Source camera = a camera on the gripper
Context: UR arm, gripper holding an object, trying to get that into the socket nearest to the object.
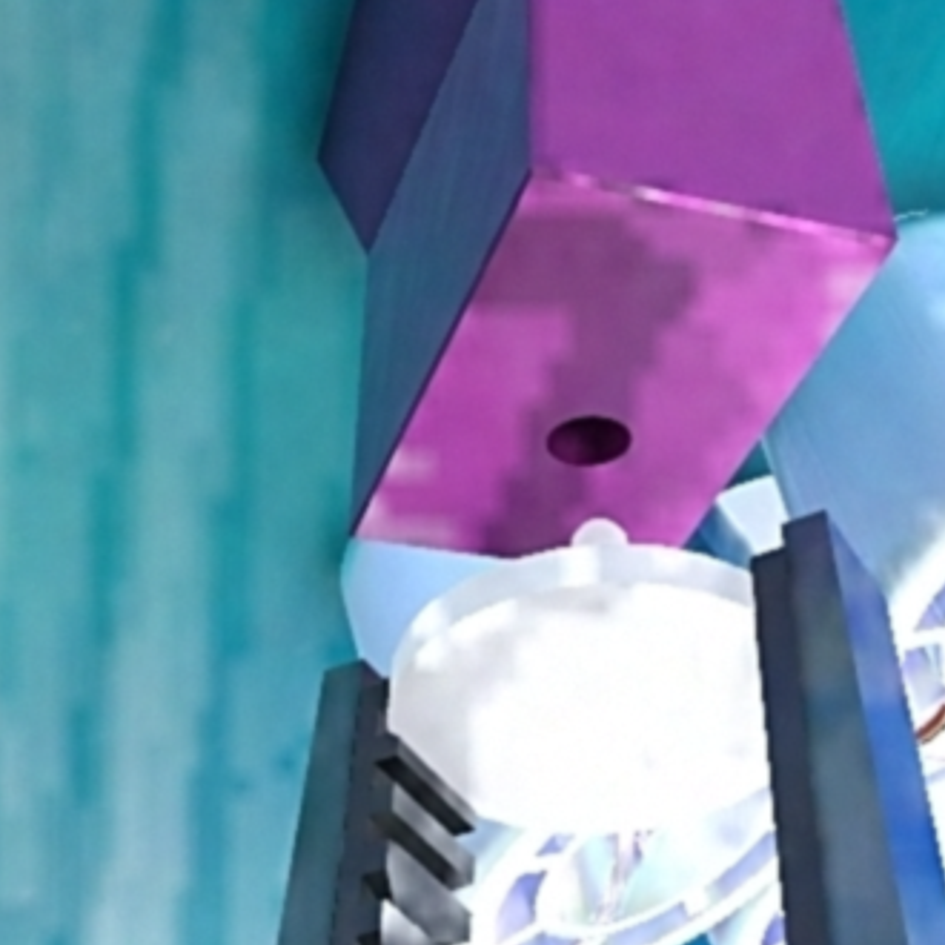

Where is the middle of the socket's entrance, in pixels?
(588,441)
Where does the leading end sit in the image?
(599,531)
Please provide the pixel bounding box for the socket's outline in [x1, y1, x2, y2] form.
[546, 416, 631, 466]
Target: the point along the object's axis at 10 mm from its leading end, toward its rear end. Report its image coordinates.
(603,642)
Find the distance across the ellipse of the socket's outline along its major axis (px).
86 px
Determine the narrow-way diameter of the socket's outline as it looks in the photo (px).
49 px
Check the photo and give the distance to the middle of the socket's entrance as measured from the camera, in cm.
15.4 cm
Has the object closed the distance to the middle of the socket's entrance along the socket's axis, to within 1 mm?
No
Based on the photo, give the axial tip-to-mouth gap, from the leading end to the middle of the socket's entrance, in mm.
9.7 mm
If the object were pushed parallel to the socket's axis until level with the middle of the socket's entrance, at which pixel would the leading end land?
(593,428)
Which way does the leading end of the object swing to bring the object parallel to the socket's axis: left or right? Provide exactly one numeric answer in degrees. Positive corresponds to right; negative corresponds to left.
-1
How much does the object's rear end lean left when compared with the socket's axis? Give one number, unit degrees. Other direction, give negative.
1
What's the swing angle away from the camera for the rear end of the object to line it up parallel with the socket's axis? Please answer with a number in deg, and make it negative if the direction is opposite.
6
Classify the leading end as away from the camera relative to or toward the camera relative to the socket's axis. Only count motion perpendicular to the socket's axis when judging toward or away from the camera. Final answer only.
Toward
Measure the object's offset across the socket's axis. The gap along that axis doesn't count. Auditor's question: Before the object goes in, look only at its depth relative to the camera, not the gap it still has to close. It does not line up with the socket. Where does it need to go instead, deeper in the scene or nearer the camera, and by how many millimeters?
Deeper in the scene, 1.9 mm
